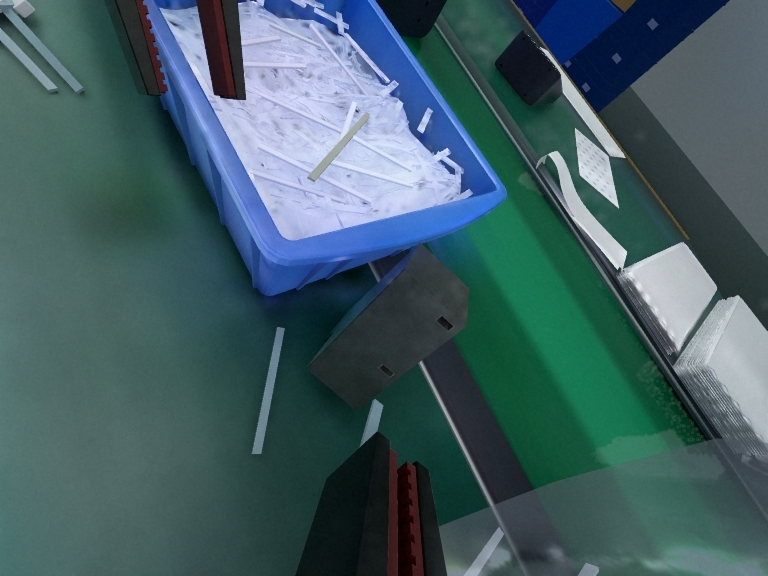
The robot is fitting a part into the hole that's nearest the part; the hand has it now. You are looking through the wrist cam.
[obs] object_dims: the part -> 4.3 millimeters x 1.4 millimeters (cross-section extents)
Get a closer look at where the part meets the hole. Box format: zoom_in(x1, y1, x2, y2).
zoom_in(340, 330, 460, 450)
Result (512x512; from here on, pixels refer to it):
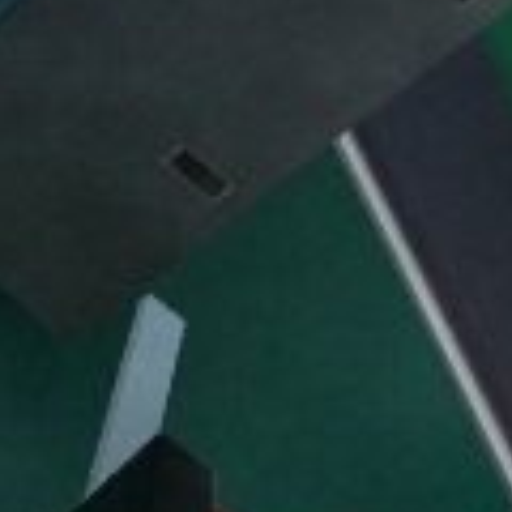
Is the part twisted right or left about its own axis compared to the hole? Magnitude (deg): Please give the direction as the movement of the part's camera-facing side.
Can't tell exactly from this view: probably between 21° left and 10° right. A closer look or another angle would help.
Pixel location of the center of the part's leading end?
(162, 311)
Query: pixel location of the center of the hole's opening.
(197, 173)
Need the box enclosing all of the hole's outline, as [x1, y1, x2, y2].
[166, 146, 229, 200]
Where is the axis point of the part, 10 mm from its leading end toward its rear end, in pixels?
(138, 403)
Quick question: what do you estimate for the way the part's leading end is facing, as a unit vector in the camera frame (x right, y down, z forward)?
[0.18, -0.44, 0.88]
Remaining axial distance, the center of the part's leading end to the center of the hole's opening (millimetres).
18.4 mm
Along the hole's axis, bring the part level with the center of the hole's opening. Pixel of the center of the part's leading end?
(212, 180)
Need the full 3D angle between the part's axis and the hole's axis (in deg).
5°
